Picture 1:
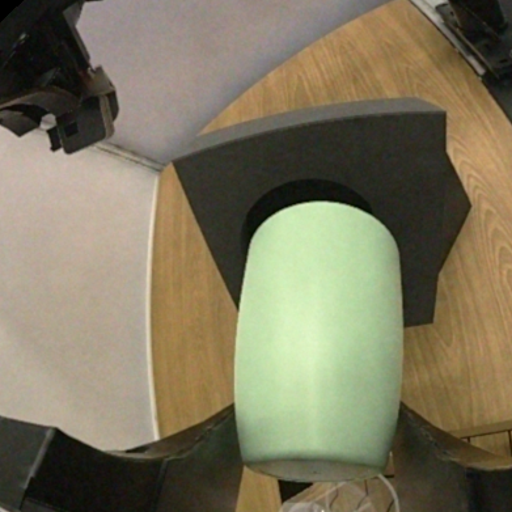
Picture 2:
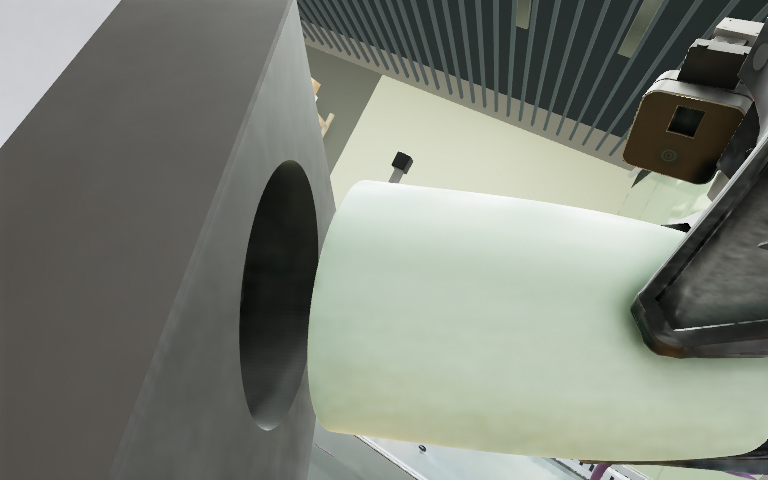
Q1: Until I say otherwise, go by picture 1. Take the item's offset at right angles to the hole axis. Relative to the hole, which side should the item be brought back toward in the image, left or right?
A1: Left
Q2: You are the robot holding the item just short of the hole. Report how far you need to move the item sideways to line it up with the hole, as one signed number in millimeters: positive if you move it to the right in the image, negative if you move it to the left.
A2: -5.7 mm
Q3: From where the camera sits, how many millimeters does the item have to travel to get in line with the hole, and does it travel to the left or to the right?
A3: 5.7 mm, to the left
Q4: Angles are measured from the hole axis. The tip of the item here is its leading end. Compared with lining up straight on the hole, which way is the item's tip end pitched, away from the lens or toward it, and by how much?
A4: Toward the lens, 8°
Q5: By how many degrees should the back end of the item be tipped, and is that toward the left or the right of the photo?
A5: 7°, toward the right.
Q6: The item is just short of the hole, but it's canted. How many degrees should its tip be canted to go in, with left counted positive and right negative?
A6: +7°
